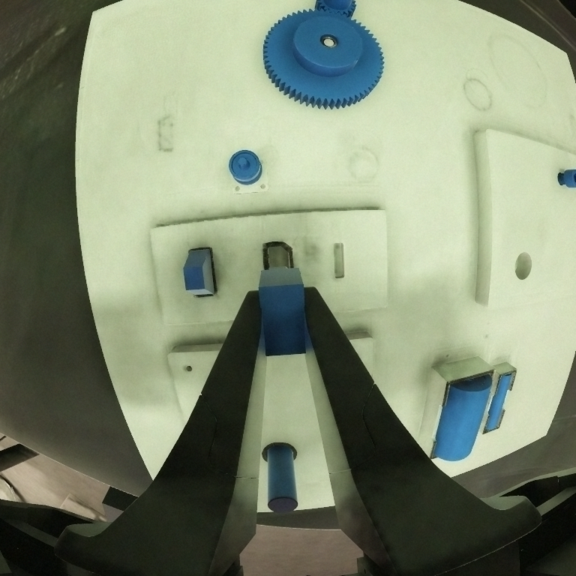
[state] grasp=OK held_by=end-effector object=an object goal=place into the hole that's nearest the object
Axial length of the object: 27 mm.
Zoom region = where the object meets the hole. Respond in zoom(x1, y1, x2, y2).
zoom(210, 210, 340, 340)
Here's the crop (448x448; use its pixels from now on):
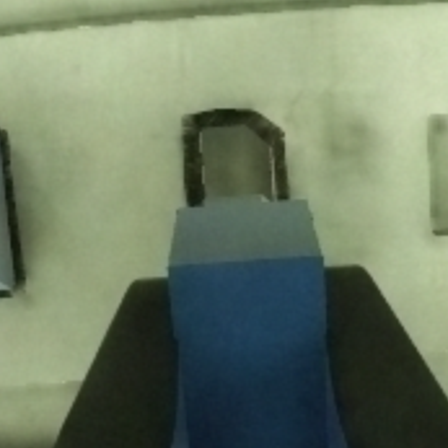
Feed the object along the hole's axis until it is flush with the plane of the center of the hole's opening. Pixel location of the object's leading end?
[239, 213]
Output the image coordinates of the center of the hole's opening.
[239, 192]
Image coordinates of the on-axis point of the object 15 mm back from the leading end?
[251, 329]
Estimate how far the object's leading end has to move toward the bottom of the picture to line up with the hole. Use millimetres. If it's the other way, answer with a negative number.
-2.9
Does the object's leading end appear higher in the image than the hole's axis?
No
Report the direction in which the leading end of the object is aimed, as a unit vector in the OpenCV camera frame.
[-0.04, -0.33, 0.94]
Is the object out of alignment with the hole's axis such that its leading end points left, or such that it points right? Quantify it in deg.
1° right
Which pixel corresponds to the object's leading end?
[248, 273]
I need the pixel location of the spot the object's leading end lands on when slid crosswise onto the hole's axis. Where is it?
[248, 245]
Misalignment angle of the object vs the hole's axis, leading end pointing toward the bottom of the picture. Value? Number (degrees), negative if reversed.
-6
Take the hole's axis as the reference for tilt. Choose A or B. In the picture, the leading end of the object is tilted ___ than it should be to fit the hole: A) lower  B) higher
B
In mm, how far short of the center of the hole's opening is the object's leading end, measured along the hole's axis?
Unclear when looking along the axis: probably 24 to 38 mm. A look from the side would settle it.
